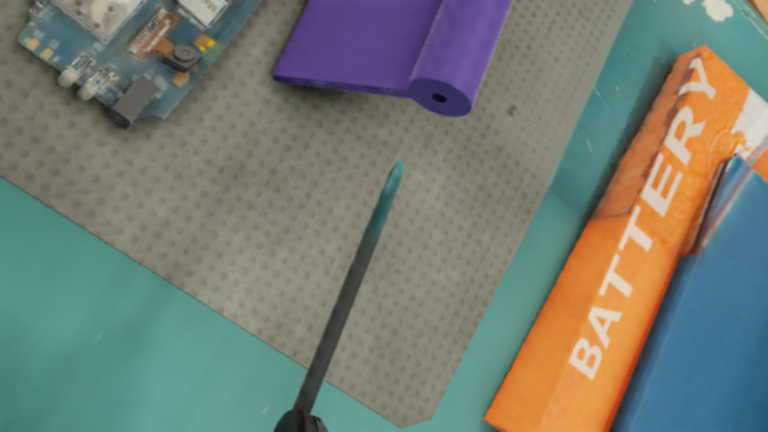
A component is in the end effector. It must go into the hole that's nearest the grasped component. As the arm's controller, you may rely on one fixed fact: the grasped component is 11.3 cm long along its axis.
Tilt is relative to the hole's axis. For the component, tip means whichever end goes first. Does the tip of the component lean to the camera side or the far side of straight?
It leans to the far side, by 6°.

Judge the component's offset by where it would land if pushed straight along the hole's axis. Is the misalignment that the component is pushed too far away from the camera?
No

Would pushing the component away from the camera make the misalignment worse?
No
